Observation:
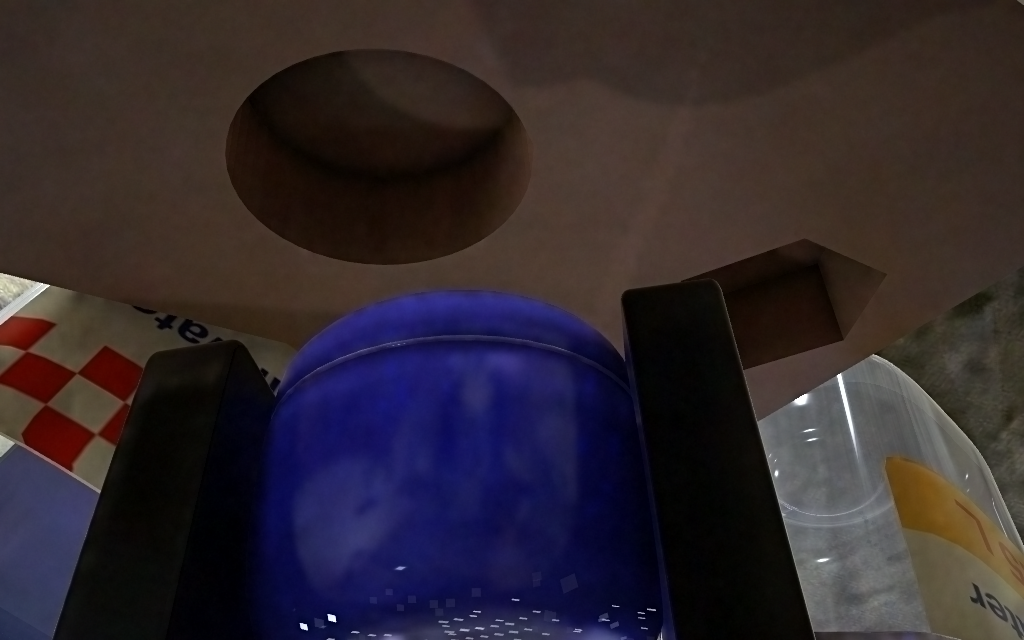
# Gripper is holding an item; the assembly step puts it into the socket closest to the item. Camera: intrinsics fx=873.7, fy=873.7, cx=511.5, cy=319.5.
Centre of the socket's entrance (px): [383, 172]
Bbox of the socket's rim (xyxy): [226, 48, 533, 264]
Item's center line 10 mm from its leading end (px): [459, 497]
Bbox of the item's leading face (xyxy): [282, 281, 627, 465]
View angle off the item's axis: 58°
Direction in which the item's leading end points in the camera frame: [-0.05, -0.81, 0.59]

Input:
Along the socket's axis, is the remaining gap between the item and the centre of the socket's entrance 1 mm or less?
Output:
No
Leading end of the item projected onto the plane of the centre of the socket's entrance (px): [446, 143]

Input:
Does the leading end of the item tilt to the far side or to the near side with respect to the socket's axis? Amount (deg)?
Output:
Far side, 2°

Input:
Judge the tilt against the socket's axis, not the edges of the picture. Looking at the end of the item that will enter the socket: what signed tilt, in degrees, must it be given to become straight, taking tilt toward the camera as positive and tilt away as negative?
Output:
2°

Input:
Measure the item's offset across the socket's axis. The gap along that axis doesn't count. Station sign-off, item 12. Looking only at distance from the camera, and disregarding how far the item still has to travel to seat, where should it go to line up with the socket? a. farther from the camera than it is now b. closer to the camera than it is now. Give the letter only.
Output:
a

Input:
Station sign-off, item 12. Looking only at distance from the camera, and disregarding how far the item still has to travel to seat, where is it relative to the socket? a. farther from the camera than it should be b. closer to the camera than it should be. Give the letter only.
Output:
b

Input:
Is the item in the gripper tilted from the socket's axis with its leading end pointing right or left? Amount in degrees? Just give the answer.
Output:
Right, 1°
